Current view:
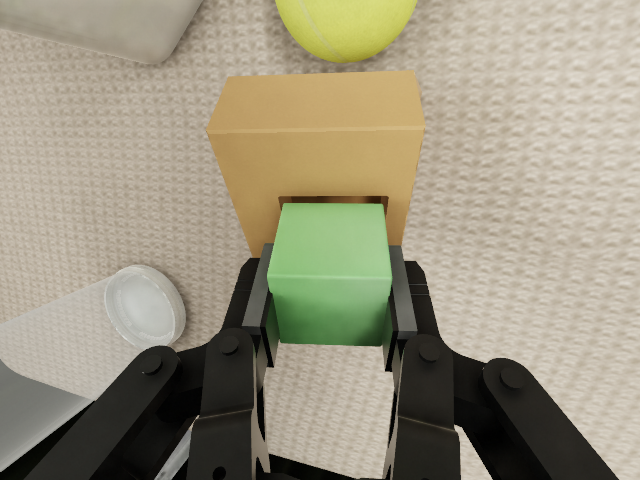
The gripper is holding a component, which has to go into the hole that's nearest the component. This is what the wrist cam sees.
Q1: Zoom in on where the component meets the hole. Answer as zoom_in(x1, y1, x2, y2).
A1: zoom_in(230, 130, 460, 360)
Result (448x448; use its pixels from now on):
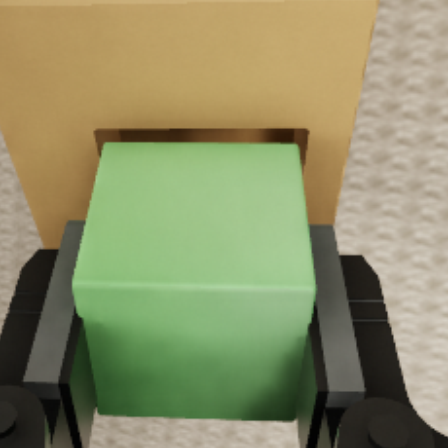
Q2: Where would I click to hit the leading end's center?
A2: (200, 213)
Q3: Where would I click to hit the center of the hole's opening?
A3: (203, 197)
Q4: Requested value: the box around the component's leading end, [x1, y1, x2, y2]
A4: [103, 140, 298, 275]
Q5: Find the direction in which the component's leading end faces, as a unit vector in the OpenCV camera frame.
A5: [0.06, -0.67, 0.74]
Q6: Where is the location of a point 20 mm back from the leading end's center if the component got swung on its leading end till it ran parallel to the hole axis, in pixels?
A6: (197, 299)
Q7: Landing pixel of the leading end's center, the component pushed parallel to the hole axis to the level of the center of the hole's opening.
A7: (202, 184)
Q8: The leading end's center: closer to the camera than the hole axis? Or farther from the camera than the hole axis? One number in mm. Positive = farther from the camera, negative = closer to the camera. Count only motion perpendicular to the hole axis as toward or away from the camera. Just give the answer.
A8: -4.1
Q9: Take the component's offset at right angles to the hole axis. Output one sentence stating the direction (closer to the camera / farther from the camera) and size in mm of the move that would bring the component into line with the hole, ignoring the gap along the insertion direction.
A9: Move it 4.1 mm farther from the camera.
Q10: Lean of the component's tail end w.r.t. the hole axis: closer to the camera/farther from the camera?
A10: Closer
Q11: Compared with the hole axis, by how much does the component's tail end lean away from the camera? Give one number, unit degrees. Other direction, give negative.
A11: -10
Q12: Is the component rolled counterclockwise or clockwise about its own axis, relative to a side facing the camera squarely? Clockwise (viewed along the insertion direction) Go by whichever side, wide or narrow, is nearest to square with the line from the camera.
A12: Counterclockwise
